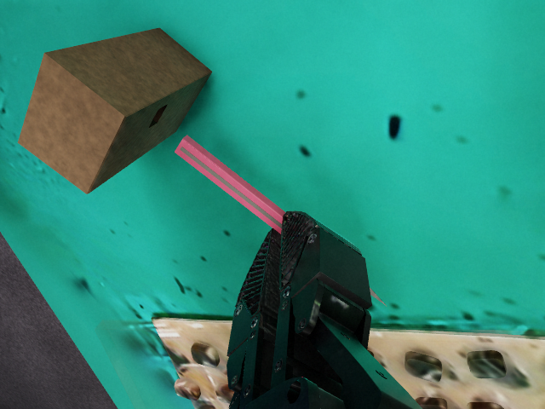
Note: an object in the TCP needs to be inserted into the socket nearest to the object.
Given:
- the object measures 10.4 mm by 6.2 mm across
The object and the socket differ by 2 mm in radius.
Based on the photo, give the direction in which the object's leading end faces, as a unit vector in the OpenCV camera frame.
[-0.78, -0.61, -0.12]
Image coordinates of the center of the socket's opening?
[157, 116]
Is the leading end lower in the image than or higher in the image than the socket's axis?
lower
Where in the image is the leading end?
[180, 143]
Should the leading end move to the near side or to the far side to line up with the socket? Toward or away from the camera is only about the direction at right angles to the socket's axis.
far side
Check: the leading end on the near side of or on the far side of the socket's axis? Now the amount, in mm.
near side, 3.6 mm
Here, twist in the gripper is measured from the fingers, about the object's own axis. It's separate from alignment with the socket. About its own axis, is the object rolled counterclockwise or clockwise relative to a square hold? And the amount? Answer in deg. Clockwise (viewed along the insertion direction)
counterclockwise, 5 deg
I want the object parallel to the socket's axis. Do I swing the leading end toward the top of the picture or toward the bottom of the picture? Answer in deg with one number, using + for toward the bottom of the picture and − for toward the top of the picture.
-1
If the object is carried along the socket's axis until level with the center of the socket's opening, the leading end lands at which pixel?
[151, 121]
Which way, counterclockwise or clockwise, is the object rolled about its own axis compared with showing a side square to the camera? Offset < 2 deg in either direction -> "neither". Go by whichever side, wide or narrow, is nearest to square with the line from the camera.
counterclockwise
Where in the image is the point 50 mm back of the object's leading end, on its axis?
[252, 200]
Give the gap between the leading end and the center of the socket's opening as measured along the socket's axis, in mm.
19.1 mm
